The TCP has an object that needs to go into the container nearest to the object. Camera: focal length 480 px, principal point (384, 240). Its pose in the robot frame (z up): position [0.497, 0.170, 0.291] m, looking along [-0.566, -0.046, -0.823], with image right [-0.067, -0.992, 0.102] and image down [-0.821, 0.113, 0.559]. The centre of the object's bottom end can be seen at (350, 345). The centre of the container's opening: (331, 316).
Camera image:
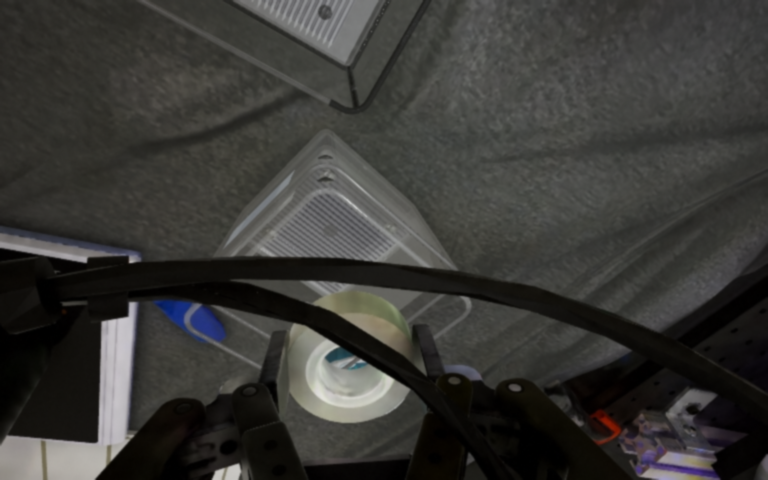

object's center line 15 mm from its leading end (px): (351, 366)
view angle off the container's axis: 42.9 degrees
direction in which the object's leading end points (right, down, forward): [-0.09, -0.38, 0.92]
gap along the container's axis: 18.5 mm
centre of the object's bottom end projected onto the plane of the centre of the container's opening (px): (348, 316)
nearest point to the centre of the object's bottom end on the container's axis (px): (332, 345)
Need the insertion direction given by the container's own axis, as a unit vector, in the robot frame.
[0.00, 0.00, -1.00]
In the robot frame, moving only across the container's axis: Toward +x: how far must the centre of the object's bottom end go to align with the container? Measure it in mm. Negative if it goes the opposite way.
1.3
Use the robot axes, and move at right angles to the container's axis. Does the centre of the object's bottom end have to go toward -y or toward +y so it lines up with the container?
+y
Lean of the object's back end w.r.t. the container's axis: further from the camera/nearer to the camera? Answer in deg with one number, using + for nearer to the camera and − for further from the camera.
11.6
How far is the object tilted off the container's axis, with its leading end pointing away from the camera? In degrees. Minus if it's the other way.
11.6
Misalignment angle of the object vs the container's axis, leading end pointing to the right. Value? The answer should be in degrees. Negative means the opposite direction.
0.7
